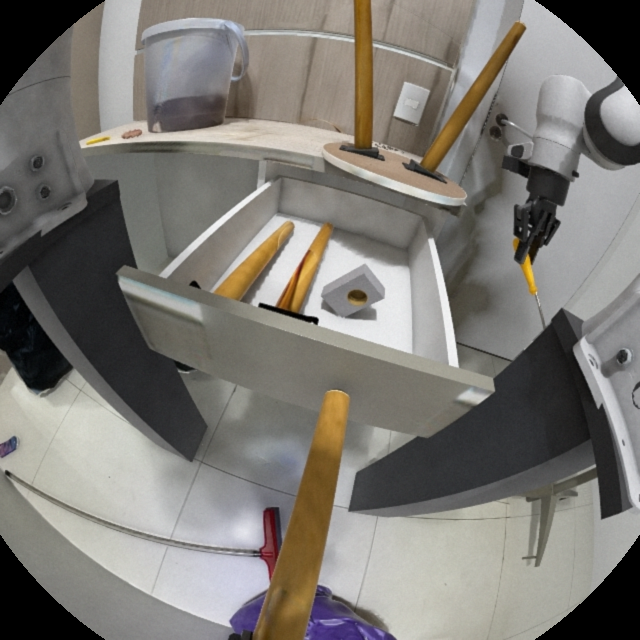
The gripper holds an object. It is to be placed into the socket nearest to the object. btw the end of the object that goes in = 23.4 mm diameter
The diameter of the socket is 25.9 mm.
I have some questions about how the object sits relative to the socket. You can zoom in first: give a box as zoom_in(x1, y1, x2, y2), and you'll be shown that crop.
zoom_in(170, 210, 490, 530)
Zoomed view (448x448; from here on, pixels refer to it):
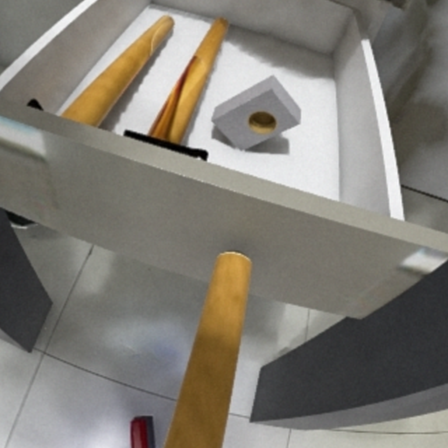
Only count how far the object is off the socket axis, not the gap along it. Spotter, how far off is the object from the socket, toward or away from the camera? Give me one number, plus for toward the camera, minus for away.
+13 mm
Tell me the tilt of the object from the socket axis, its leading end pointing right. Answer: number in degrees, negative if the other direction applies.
-1
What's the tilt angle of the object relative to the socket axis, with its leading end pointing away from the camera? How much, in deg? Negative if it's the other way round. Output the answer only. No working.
6
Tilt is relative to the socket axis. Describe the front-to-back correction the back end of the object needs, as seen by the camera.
Leaning away from the camera
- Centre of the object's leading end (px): (235, 255)
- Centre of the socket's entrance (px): (262, 122)
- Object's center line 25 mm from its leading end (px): (228, 288)
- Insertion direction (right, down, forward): [0.22, -0.70, 0.68]
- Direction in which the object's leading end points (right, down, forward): [0.19, -0.63, 0.75]
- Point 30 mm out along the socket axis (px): (258, 144)
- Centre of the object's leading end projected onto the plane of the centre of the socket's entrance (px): (263, 112)
